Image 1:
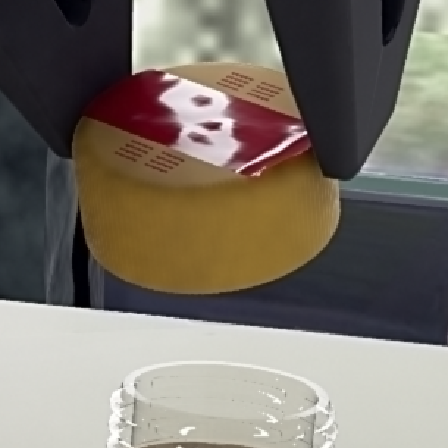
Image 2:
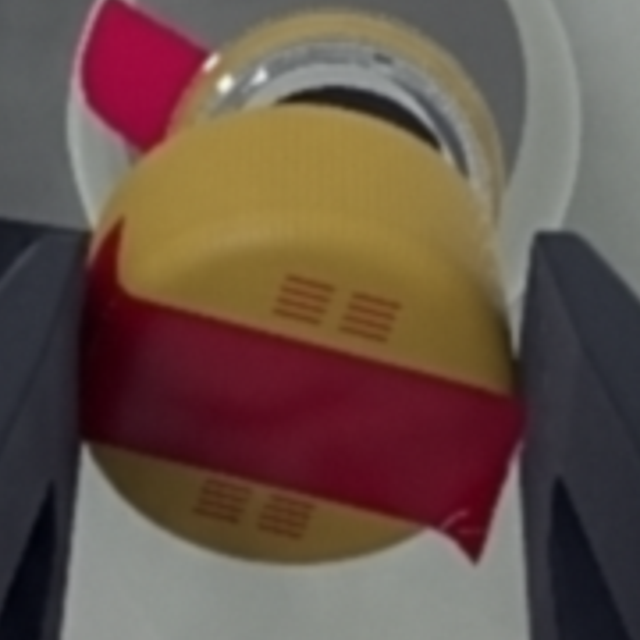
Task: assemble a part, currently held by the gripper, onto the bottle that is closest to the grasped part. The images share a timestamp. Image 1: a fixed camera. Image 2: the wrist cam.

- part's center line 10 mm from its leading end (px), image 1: (203, 142)
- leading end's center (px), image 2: (294, 278)
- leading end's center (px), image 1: (212, 216)
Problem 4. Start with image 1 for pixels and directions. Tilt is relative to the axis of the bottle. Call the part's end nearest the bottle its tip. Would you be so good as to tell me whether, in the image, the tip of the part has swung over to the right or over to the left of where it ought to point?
It has swung 8° over to the right.
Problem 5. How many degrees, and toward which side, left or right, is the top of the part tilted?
8 degrees, left
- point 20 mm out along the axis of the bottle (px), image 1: (239, 222)
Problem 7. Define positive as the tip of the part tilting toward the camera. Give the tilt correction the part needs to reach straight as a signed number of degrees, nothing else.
25
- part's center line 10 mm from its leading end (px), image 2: (294, 379)
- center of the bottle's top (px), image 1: (226, 388)
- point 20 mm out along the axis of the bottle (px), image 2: (340, 274)
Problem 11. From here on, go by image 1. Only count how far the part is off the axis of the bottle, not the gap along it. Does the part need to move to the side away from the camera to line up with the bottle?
No
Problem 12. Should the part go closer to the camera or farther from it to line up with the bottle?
Closer
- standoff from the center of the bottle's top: 20.4 mm
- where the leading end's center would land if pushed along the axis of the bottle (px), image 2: (297, 219)
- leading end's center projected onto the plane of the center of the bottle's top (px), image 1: (200, 384)
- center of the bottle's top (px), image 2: (336, 216)
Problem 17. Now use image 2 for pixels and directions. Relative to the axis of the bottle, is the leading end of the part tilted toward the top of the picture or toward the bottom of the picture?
up
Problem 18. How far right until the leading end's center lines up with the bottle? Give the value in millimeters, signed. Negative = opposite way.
3.3
